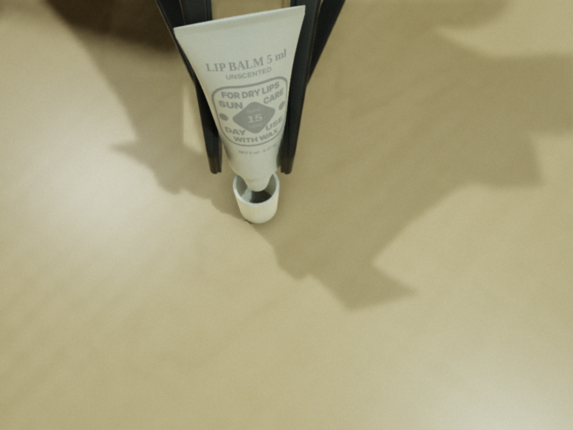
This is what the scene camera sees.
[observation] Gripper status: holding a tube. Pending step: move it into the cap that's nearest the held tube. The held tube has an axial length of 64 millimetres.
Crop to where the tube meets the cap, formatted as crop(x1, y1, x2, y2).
crop(190, 110, 300, 220)
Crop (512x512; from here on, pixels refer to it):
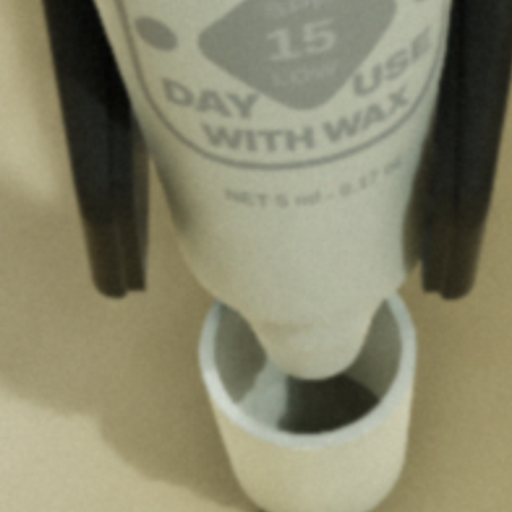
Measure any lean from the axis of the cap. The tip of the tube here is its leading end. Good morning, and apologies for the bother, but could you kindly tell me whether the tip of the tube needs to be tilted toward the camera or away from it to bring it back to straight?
Away
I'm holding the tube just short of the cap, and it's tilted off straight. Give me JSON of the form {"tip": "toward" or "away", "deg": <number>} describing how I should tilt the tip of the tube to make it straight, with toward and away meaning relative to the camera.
{"tip": "away", "deg": 4}
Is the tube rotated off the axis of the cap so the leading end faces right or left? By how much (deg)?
Left, 1°
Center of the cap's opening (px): [307, 348]
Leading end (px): [313, 339]
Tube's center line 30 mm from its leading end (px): [288, 78]
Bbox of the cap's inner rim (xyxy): [215, 265, 400, 433]
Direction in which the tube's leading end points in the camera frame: [-0.02, 0.42, 0.91]
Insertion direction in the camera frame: [-0.01, 0.35, 0.94]
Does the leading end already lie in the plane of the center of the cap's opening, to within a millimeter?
Yes
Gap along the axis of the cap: 0.09 cm
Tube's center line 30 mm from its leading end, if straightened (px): [286, 112]
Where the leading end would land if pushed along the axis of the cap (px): [314, 345]
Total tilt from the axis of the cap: 4°
